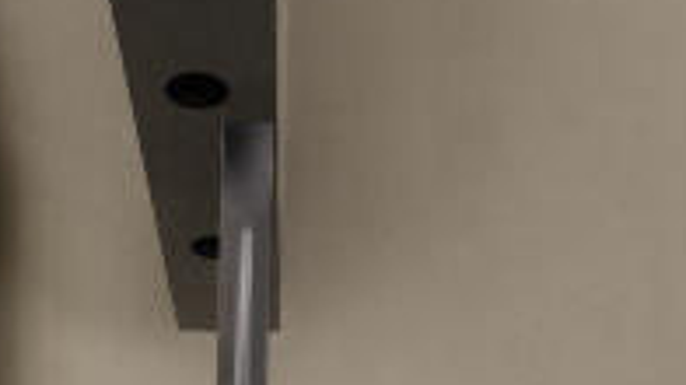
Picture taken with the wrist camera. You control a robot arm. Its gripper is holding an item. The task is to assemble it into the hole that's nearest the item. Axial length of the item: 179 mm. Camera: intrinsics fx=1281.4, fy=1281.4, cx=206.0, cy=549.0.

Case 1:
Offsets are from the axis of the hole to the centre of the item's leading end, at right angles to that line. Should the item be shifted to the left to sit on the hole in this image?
Yes
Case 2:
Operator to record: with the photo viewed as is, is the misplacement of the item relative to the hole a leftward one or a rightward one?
Rightward
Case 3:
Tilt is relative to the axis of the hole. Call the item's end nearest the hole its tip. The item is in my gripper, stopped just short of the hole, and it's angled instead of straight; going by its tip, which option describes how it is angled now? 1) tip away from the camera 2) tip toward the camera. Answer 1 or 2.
2
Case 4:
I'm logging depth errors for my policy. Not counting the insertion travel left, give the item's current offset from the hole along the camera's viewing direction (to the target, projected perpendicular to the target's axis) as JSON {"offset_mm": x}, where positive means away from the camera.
{"offset_mm": -2.1}
